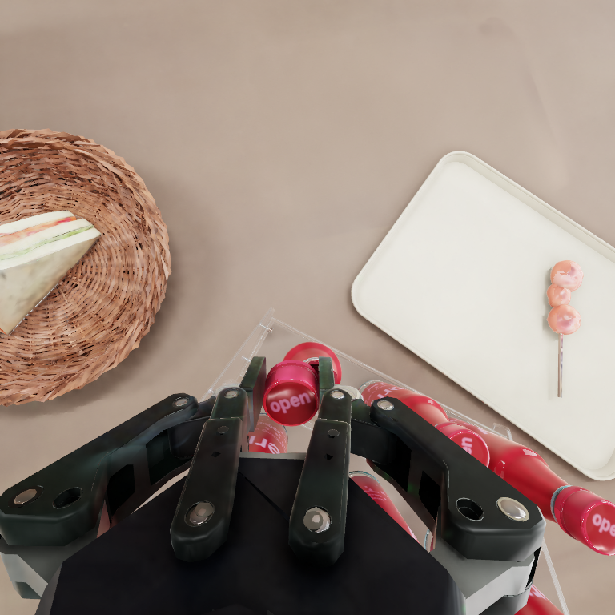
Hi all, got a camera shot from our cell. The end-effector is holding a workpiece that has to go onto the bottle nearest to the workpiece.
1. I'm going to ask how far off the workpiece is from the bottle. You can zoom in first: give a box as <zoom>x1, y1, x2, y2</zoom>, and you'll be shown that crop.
<zoom>200, 300, 370, 470</zoom>
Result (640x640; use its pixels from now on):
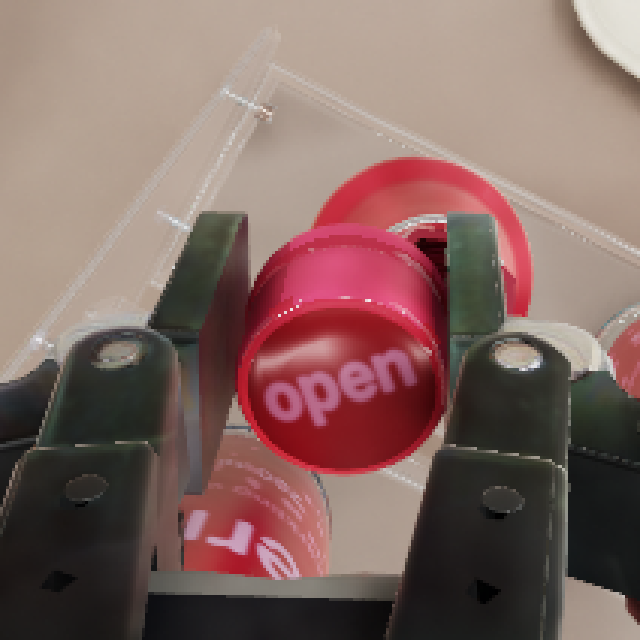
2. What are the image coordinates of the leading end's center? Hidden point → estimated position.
(349,315)
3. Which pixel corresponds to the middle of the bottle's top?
(441,305)
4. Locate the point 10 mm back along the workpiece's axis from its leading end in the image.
(345,356)
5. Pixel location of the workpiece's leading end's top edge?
(347,223)
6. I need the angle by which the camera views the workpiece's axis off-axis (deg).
32
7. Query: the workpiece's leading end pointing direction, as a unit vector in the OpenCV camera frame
[0.01, -0.30, 0.95]
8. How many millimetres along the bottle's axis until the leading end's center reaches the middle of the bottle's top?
Unclear from nearly end-on: about 0 to 16 mm. A side view would help.
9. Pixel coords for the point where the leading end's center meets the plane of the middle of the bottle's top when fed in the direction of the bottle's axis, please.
(349,308)
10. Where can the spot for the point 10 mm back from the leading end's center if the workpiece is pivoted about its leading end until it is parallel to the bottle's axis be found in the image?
(349,323)
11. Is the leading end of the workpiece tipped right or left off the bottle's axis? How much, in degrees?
3 deg right
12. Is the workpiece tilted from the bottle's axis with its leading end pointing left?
no
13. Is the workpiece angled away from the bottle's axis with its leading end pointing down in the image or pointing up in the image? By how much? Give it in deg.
26 deg up
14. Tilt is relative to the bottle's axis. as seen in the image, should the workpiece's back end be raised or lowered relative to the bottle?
it should be raised.
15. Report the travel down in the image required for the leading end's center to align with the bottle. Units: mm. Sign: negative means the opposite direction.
0
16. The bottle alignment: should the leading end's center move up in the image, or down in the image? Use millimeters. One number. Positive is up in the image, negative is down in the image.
0
